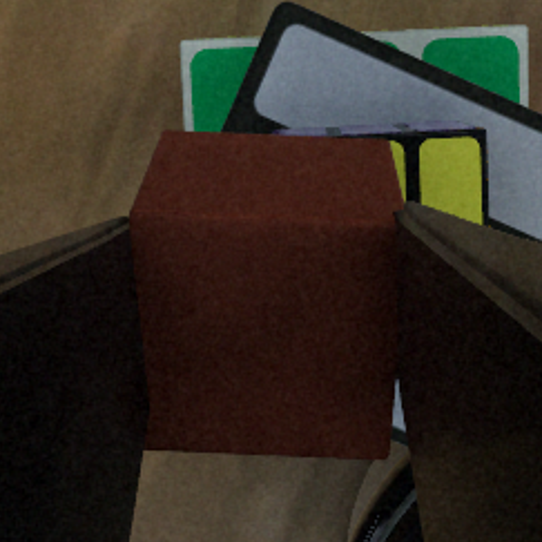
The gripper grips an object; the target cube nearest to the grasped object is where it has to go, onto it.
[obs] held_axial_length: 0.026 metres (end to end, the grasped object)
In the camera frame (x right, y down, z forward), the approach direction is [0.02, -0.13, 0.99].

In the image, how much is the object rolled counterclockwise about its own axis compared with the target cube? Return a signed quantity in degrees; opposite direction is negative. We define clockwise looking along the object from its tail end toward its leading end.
-5.6
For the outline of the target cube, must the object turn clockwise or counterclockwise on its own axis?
counterclockwise
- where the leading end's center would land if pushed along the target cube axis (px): [275, 225]
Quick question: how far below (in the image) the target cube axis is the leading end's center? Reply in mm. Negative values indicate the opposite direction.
-2.7
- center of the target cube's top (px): [377, 246]
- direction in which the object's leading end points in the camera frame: [0.01, -0.37, 0.93]
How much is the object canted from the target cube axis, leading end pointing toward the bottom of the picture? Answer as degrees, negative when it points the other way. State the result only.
-14.5
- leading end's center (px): [271, 239]
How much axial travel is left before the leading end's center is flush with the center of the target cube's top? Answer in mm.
Can't tell exactly from nearly end-on: about 3 to 18 mm. A side view would settle it.
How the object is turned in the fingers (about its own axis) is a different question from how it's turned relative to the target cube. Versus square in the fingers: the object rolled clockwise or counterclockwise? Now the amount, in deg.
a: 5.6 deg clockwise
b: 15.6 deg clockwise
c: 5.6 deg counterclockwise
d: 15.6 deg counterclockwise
a
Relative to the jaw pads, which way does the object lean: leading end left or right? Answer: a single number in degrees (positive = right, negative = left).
-0.2
